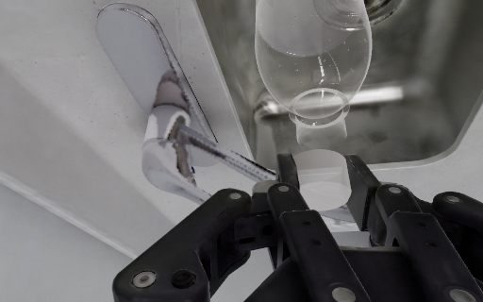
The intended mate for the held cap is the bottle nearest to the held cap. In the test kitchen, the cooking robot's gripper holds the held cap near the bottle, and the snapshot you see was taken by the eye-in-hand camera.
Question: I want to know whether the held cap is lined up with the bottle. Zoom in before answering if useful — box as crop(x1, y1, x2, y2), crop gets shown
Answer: crop(210, 50, 410, 250)
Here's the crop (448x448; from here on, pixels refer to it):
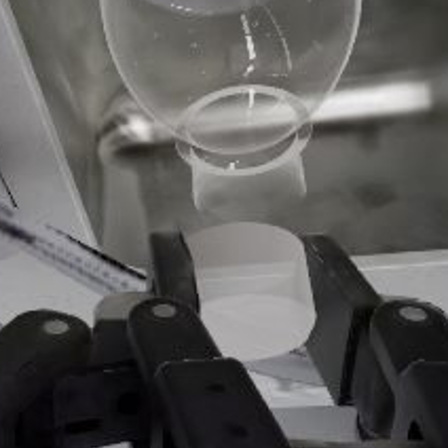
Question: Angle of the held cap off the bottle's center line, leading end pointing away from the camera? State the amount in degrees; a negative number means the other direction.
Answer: 3
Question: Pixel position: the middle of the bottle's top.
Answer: (242, 137)
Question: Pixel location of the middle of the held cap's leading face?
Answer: (236, 260)
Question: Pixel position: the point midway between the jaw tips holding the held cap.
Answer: (234, 269)
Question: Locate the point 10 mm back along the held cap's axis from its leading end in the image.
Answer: (241, 299)
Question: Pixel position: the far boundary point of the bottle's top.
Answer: (246, 177)
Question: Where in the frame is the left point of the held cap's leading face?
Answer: (170, 267)
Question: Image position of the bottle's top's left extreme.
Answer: (175, 146)
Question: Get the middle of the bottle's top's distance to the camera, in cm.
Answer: 19.5 cm
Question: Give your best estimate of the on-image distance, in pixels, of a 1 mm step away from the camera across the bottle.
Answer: 2.5
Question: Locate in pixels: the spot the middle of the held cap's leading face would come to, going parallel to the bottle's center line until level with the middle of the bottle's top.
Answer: (225, 140)
